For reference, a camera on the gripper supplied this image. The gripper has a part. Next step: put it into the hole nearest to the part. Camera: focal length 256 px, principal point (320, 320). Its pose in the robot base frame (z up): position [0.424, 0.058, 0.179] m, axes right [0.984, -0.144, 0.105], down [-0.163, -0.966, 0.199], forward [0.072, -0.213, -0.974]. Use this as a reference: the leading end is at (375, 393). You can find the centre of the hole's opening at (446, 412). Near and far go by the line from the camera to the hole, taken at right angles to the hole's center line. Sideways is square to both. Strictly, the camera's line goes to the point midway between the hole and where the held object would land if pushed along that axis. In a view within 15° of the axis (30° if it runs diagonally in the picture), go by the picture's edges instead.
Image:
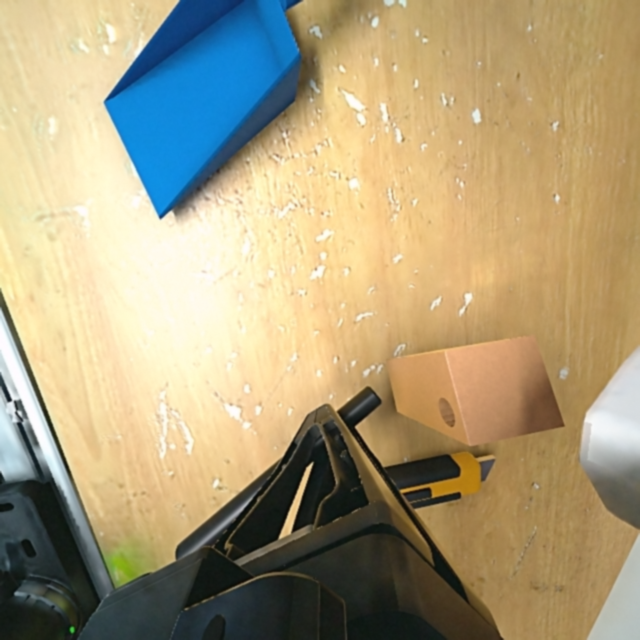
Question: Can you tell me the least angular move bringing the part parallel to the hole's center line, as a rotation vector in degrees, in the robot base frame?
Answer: [0, -4, -30]
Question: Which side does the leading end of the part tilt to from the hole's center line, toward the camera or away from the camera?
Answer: Toward
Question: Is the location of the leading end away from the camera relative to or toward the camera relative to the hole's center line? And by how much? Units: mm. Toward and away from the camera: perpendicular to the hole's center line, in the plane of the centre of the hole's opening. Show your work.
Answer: Leading end at (375, 393), hole at (446, 412)
Gap along the axis ≈ 28.5 mm
Pushed straight in, it lands at (431, 382)
Its miss has a component of 4.6 px away from the camera
Scale that way ≈ 0.95 px/mm
Offset = 4.6 / 0.95 = 4.8 mm
Final answer: Away, 4.8 mm
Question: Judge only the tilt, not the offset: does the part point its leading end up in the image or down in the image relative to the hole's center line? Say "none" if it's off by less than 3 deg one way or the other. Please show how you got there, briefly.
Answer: Leading end at (375, 393)
50 mm back along its center line: (295, 460)
If it were straight, that would be at (272, 412)
The difference has a component of 52.5 px down in the image
At about 2.3 px/mm, that's 52.5 / 2.3 = 22.8 mm
Its back end leans asin(22.8 / 50) = 27° that way, so its leading end points up in the image
Final answer: Up
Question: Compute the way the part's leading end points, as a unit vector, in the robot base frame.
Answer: [0.86, 0.50, -0.07]
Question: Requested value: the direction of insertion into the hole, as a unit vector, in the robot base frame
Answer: [1.00, 0.00, 0.00]
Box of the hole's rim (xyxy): [438, 397, 455, 427]
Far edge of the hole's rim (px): (440, 412)
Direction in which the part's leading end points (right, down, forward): [0.77, -0.64, 0.03]
